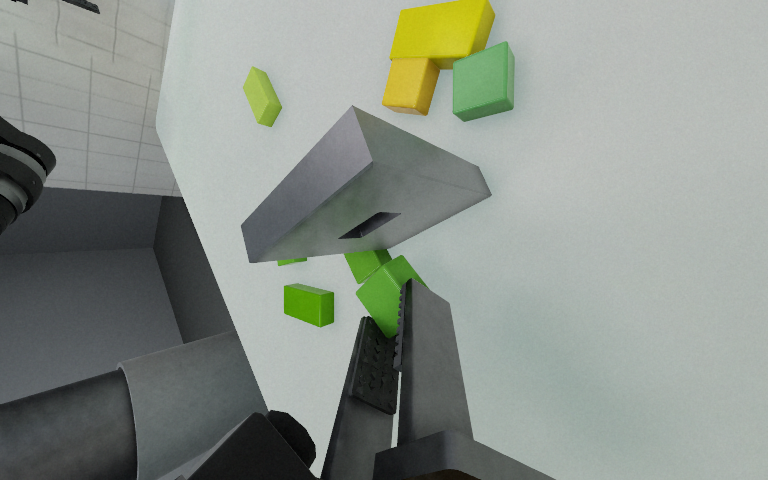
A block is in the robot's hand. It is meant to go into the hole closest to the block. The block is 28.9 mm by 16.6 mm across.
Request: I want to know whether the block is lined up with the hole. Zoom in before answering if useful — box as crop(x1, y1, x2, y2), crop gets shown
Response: crop(280, 210, 420, 350)
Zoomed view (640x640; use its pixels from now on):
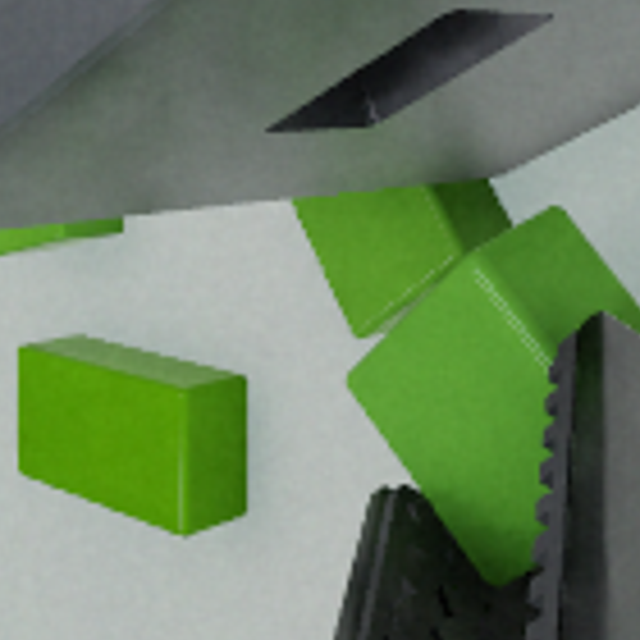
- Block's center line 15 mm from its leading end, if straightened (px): (491, 422)

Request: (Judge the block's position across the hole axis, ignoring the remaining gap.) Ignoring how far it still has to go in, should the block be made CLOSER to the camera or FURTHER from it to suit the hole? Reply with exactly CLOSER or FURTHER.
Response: CLOSER

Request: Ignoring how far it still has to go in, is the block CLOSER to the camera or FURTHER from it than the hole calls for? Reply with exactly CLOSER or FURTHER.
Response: FURTHER
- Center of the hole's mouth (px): (407, 75)
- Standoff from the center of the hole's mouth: 21.7 mm

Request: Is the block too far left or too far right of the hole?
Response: left

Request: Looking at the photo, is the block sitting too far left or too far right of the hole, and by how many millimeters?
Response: Too far left, 3.6 mm

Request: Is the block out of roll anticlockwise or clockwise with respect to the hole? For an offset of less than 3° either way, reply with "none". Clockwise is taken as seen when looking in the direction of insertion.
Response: Anticlockwise

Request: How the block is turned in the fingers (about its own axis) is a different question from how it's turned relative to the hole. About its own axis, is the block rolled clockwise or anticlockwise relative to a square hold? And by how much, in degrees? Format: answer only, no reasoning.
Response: Anticlockwise, 8°
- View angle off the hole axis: 74°
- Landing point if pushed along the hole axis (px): (385, 111)
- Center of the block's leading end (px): (446, 290)
